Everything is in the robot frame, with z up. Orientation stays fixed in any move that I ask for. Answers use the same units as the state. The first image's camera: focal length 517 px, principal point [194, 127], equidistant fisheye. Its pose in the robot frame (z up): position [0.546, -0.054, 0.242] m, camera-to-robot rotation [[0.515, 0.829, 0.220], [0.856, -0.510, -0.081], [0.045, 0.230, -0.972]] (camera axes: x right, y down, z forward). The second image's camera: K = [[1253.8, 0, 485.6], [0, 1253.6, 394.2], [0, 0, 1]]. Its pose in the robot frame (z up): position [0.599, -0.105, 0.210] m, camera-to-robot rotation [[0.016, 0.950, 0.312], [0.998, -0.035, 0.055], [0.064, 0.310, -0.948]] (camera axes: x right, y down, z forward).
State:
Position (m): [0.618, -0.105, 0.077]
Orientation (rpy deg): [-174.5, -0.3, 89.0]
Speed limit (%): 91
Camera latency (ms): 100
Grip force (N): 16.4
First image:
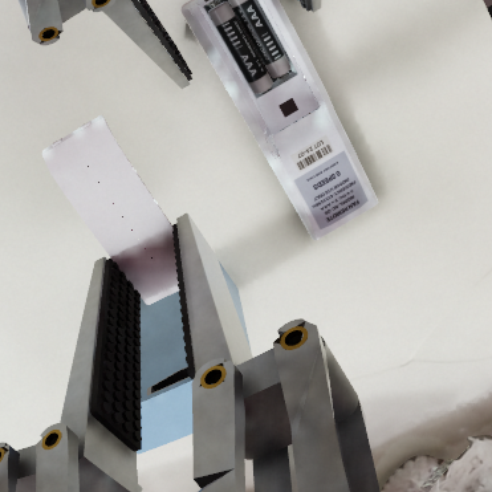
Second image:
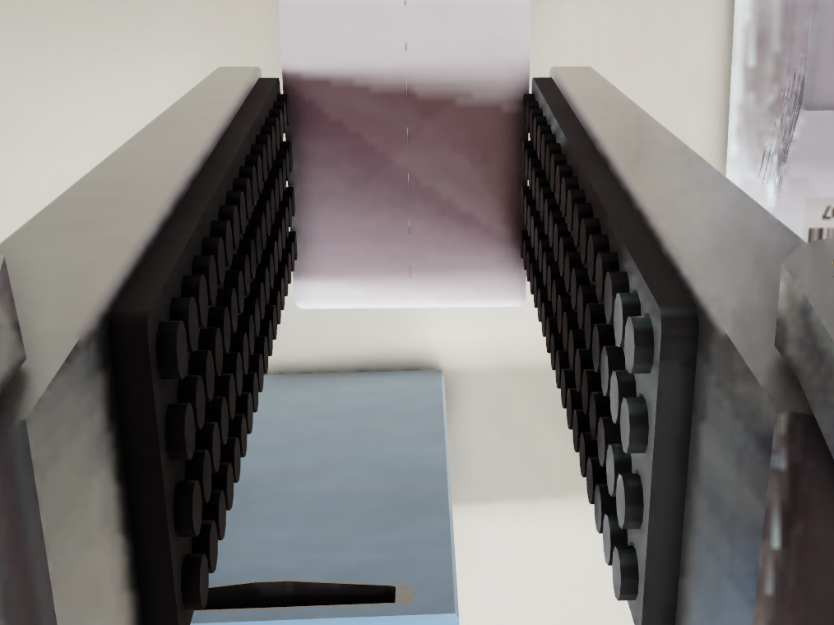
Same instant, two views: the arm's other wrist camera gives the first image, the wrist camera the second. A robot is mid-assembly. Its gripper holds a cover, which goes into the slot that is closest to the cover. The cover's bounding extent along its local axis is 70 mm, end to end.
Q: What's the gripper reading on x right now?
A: 0.618 m

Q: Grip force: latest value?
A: 16.4 N

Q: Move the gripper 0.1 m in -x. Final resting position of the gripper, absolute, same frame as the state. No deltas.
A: [0.518, -0.105, 0.077]
